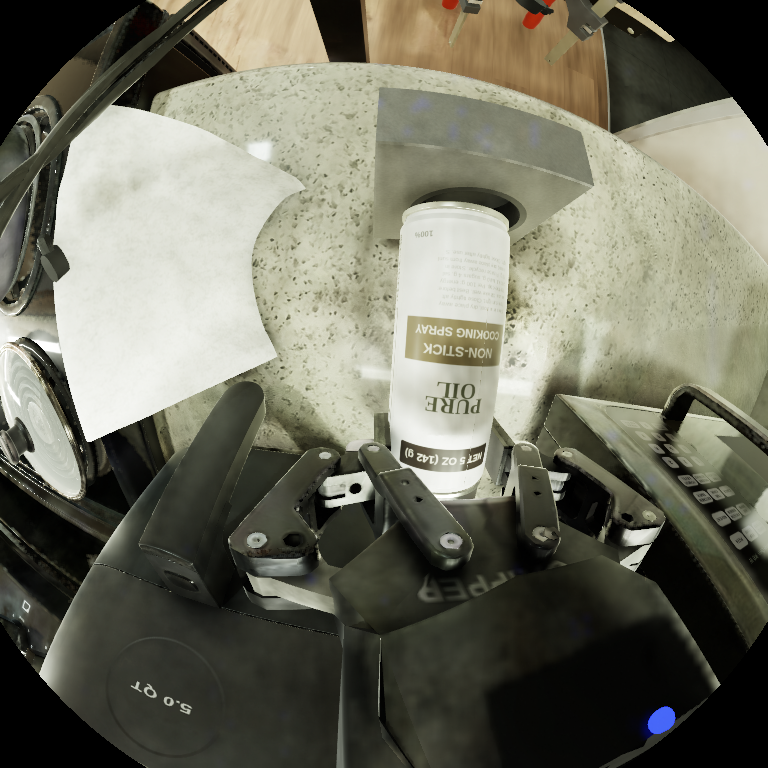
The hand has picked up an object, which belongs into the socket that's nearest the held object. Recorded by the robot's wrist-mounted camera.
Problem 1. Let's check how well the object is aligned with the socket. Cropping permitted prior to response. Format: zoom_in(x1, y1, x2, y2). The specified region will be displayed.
zoom_in(230, 50, 690, 510)
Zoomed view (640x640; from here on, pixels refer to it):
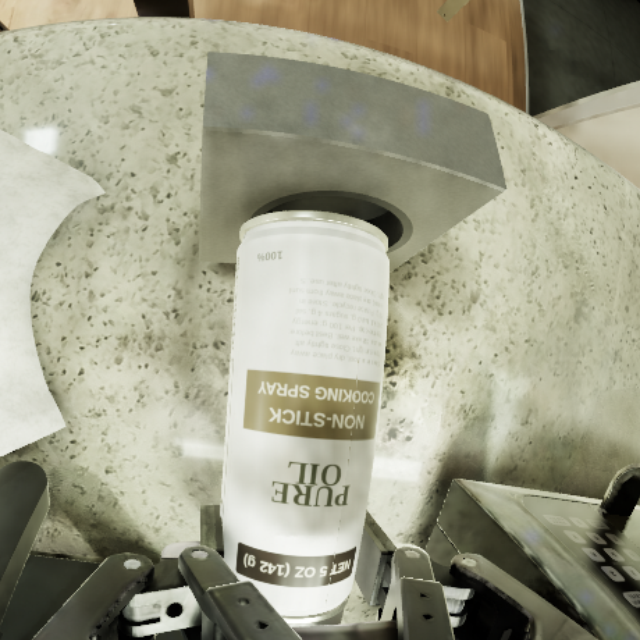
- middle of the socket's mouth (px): (330, 231)
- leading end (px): (314, 236)
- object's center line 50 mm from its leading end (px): (305, 377)
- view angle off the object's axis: 72°
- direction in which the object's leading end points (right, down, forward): [0.06, -0.97, -0.22]
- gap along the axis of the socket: 5.6 mm
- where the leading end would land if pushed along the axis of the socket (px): (313, 222)
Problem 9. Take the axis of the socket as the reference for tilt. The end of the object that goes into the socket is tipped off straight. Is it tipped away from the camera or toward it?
toward
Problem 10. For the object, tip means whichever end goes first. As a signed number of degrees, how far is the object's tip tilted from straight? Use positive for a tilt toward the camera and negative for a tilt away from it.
+6°
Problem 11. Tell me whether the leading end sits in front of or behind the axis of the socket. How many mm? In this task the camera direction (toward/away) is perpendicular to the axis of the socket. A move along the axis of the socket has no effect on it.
in front, 7.0 mm
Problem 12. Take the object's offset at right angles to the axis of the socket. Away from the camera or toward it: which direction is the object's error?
Toward the camera.
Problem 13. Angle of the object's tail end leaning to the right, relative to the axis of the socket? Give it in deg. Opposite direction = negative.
-3
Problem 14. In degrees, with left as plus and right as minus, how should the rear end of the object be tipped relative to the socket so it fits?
-3°
